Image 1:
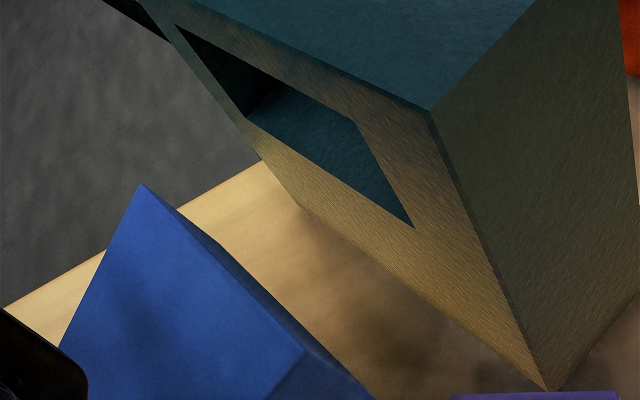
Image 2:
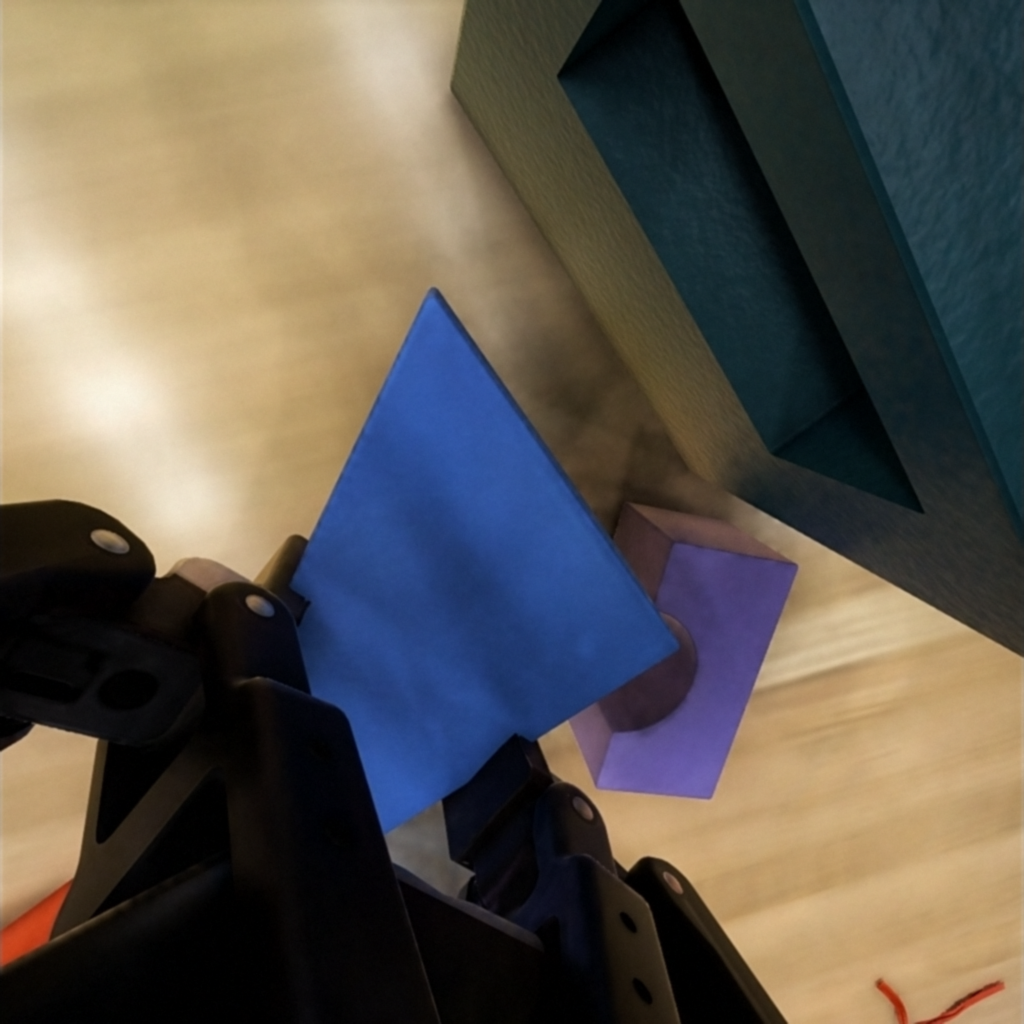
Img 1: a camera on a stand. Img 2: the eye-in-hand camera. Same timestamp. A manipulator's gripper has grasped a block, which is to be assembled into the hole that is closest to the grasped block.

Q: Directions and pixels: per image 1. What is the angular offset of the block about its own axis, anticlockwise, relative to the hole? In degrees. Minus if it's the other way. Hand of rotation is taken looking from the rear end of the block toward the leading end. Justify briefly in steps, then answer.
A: Across its leading end, its midline runs from (182, 214) to (346, 377)
Matched to the hole, that would run from (185, 216) to (344, 376)
So it's rolled about 2° clockwise
Answer: -2

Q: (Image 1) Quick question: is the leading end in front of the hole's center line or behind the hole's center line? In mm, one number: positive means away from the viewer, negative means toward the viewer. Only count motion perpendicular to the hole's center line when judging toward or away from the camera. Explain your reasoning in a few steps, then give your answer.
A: Image 1: leading end at (252, 283), hole at (286, 119)
Image 2: leading end at (555, 461), hole at (729, 281)
Let g be the gap along the axis, d the offset away from image 1's camera, and s the offset to the right in image 1
s ≈ 22.8 mm
In image 1 it looks 34.6 mm out along the axis: 0.98 g + 0.21 d - 0.02 s = 34.6
In image 2 it looks 7.1 mm across the axis (down is positive): -0.87 d + 0.48 s = 7.1
Solving: g = 34.8 mm, d = 4.4 mm
Answer: +4.4

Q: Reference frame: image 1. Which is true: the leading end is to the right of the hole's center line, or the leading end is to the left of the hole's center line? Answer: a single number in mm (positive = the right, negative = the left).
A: +22.8

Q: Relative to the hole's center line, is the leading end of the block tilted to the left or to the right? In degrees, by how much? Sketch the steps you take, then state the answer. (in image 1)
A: Leading end at (252, 283)
30 mm back along its center line: (170, 376)
If it were straight, that would be at (165, 374)
The difference has a component of 5.6 px to the right
At about 4.11 px/mm, that's 5.6 / 4.11 = 1.4 mm
Its rear end leans asin(1.4 / 30) = 3° that way, so its leading end points to the left
Answer: 3° left

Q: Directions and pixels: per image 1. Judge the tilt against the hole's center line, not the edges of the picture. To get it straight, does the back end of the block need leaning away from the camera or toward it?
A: Toward the camera

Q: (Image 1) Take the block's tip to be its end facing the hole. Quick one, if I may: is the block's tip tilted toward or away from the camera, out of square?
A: Toward
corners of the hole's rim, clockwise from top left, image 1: (172, 22), (353, 120), (416, 230), (245, 118)
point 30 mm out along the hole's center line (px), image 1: (199, 204)
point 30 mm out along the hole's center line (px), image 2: (563, 406)
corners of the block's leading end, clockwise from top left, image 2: (434, 283), (625, 558), (683, 649), (433, 292)
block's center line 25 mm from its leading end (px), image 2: (447, 535)
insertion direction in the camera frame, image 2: [0.80, -0.60, -0.06]
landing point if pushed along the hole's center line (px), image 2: (708, 346)
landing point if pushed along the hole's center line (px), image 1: (347, 185)

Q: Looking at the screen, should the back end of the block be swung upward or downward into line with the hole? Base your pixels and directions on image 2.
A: downward

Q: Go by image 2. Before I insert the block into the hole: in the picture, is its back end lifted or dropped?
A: Lifted
